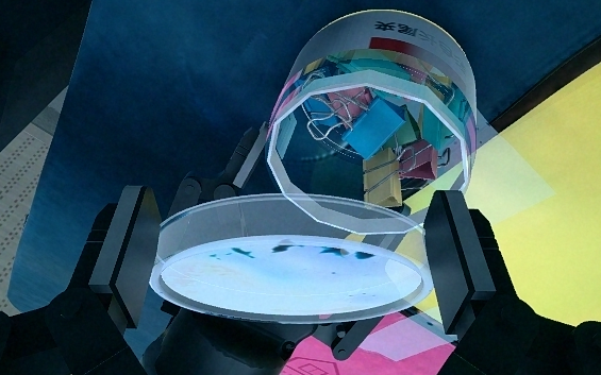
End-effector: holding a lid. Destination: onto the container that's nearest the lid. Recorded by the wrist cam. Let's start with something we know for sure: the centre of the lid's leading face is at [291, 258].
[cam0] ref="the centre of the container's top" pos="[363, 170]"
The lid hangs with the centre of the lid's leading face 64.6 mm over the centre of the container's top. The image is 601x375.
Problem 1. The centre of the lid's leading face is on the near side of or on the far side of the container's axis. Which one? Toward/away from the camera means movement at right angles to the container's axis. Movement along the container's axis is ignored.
near side

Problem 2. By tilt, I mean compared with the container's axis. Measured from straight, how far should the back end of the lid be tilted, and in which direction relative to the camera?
14°, toward the camera

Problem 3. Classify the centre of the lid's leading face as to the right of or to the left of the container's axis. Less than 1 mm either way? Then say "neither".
left

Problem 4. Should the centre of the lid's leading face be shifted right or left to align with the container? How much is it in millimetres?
20.2 mm right
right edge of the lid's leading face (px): [426, 261]
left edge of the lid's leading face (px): [154, 254]
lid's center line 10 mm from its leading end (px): [290, 283]
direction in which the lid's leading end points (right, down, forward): [0.02, -0.90, 0.44]
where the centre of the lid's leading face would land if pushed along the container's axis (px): [324, 149]
